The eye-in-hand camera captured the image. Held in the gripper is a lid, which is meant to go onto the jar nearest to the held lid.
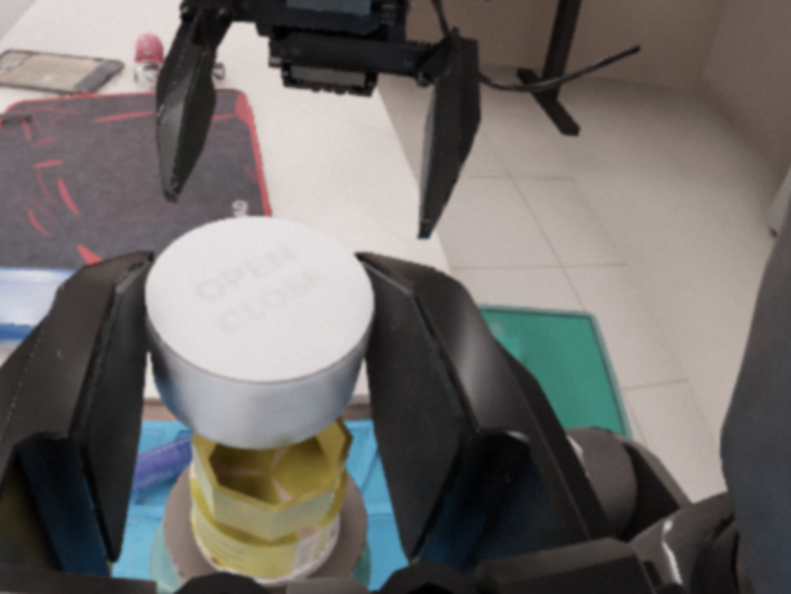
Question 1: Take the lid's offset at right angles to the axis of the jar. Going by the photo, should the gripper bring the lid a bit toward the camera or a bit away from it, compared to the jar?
A bit toward the camera, 3.9 mm.
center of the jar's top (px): [272, 439]
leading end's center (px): [255, 359]
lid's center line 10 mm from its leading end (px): [258, 319]
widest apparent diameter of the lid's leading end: 206 px
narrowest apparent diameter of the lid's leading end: 162 px
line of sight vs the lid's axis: 38°
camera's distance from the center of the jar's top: 11.5 cm
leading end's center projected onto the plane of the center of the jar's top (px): [252, 420]
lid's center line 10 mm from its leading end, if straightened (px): [257, 319]
